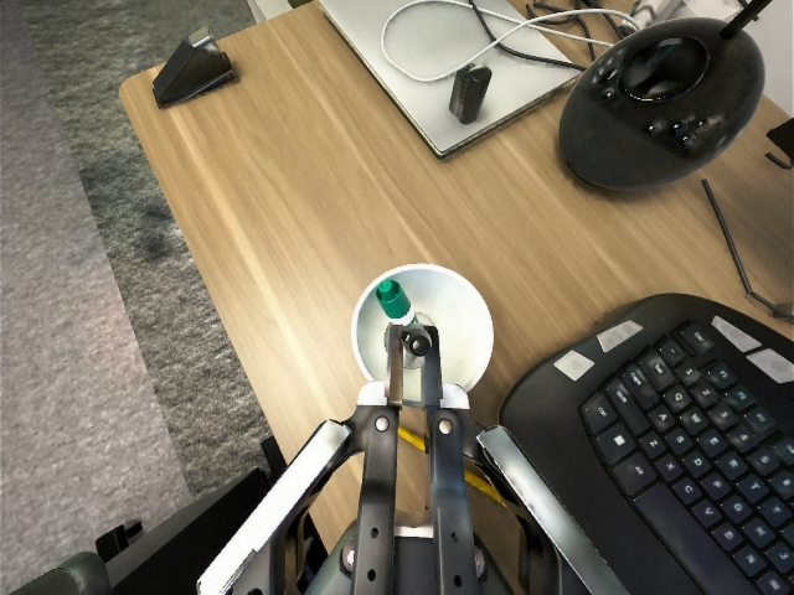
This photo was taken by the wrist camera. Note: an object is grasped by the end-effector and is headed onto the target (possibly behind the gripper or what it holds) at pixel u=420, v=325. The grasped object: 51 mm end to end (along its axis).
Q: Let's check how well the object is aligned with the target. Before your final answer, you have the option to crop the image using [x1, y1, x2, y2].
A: [310, 280, 440, 410]
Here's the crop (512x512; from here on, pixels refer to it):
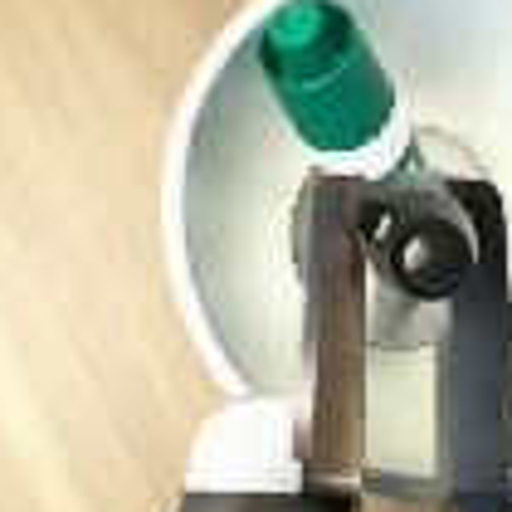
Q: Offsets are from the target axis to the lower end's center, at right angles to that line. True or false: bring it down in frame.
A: False
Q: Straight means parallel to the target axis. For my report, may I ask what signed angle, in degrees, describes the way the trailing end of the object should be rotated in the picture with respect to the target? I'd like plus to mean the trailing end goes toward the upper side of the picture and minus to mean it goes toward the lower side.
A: +7.6°
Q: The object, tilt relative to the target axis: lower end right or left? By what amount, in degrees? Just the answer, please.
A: right, 0.9°
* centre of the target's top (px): (434, 178)
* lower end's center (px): (401, 216)
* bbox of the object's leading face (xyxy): [357, 171, 446, 262]
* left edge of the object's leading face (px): (356, 216)
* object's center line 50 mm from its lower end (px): (430, 258)
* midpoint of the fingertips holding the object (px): (401, 204)
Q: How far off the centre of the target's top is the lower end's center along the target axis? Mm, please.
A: Can't tell exactly when looking along the axis: about 21 to 37 mm. A side view would settle it.
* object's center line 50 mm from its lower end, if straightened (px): (438, 179)
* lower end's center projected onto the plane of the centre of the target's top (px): (392, 226)
